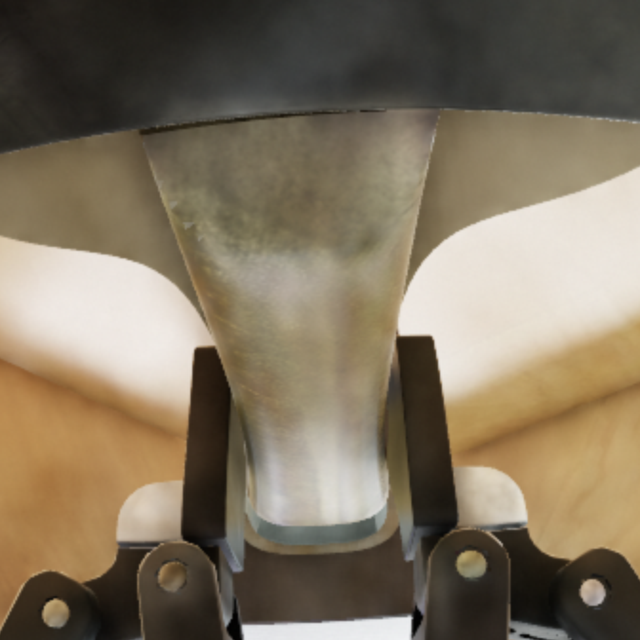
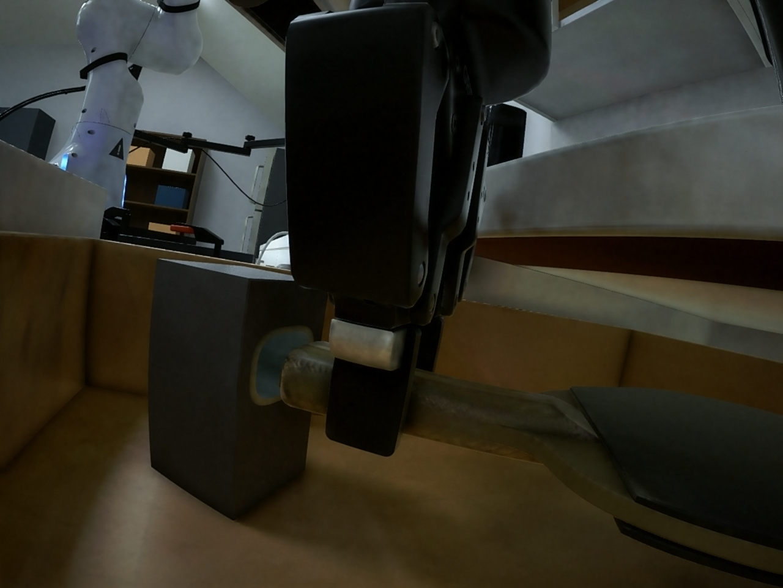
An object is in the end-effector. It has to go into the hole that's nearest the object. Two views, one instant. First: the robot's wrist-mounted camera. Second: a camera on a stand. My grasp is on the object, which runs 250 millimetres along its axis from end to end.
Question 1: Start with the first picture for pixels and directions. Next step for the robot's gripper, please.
It's lined up and straight, so push it straight in.
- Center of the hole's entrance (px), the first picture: (315, 497)
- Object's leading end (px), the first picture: (316, 484)
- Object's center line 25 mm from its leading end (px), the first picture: (313, 435)
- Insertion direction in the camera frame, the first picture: [-0.02, 0.50, 0.86]
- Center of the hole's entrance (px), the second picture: (285, 363)
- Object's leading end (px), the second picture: (303, 370)
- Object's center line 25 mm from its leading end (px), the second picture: (366, 388)
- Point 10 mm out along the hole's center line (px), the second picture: (308, 371)
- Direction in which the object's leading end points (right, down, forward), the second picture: [-0.94, -0.17, 0.30]
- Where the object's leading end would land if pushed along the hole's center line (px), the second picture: (285, 364)
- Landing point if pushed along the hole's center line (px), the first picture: (316, 497)
